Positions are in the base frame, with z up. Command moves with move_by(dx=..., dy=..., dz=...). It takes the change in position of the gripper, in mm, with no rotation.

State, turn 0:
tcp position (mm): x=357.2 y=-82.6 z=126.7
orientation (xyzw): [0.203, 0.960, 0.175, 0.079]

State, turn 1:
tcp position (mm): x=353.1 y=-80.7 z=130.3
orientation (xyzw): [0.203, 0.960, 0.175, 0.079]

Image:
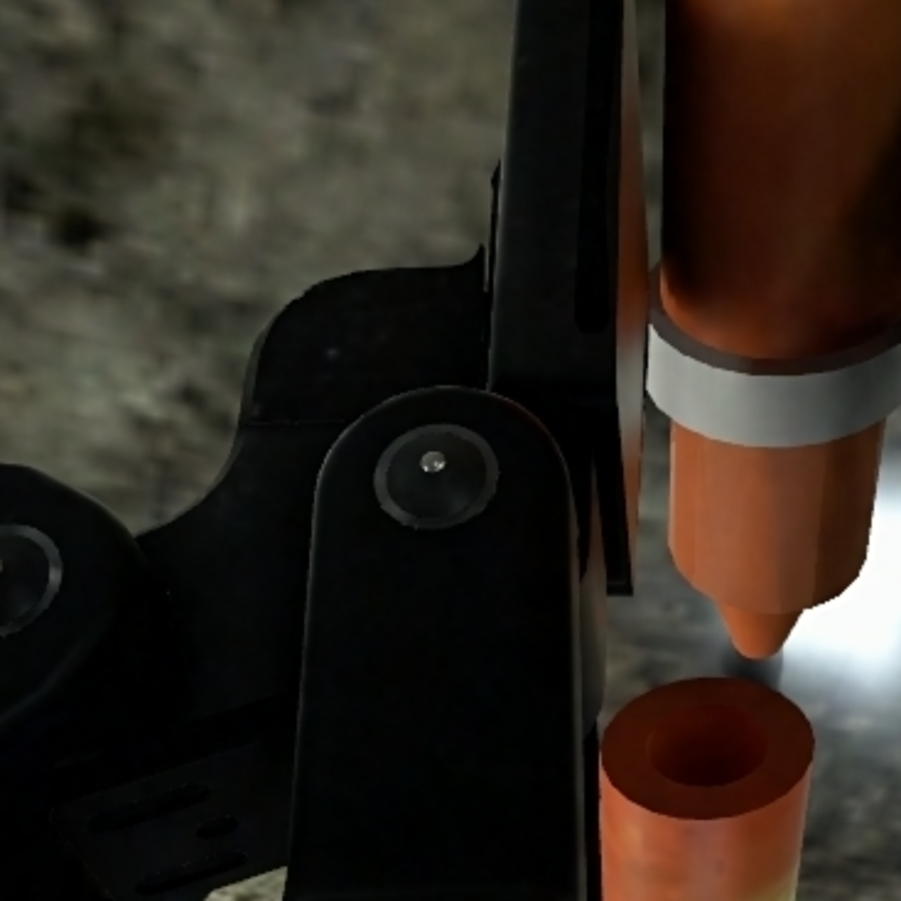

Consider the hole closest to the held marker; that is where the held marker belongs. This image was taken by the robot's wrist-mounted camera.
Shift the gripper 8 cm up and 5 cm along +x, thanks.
move_by(dx=50.0, dy=0.0, dz=80.0)
